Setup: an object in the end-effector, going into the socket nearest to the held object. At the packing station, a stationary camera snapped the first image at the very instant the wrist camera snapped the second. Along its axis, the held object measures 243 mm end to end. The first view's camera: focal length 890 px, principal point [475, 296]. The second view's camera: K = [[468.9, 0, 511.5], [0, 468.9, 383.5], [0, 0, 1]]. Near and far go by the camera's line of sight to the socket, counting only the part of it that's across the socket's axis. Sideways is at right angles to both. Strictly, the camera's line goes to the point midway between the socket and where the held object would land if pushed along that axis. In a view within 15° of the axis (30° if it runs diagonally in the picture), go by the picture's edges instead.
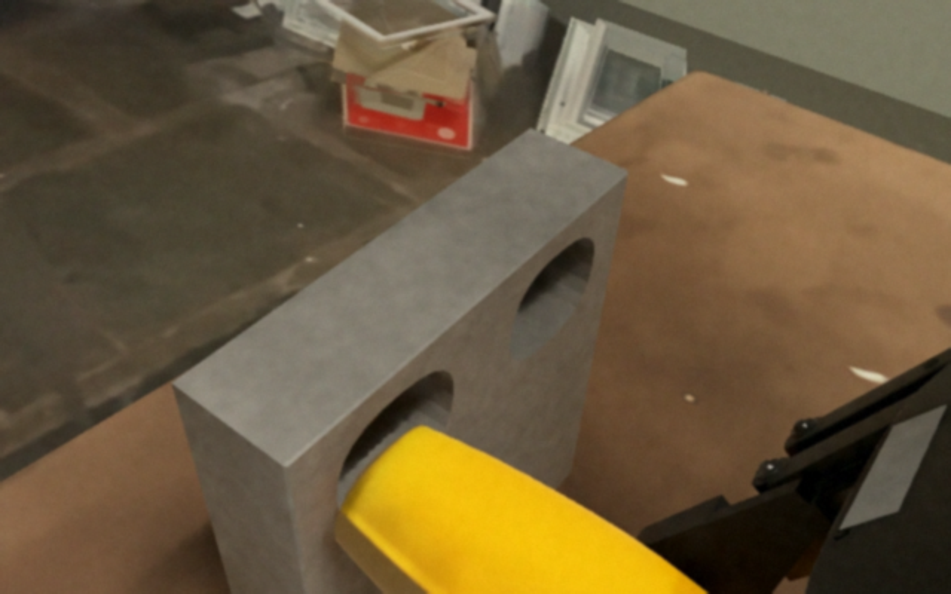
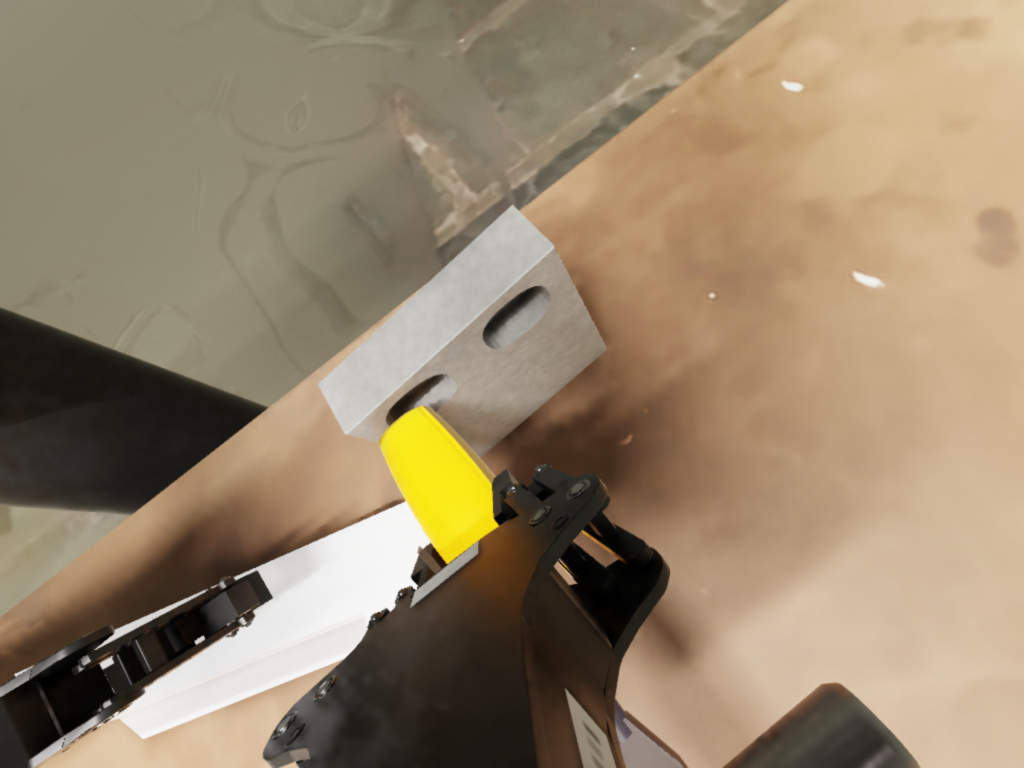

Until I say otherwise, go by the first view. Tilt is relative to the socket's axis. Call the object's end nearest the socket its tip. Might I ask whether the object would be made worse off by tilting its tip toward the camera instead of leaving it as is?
Yes
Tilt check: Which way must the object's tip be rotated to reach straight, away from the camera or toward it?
The tip must be rotated 5° away from the camera.
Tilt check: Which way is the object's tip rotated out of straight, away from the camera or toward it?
The tip is rotated 5° toward the camera.
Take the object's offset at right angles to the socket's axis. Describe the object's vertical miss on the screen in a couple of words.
Too far down
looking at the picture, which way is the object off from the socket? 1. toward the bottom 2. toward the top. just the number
1
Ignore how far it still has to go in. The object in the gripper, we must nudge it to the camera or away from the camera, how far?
Away from the camera, 8.2 mm.
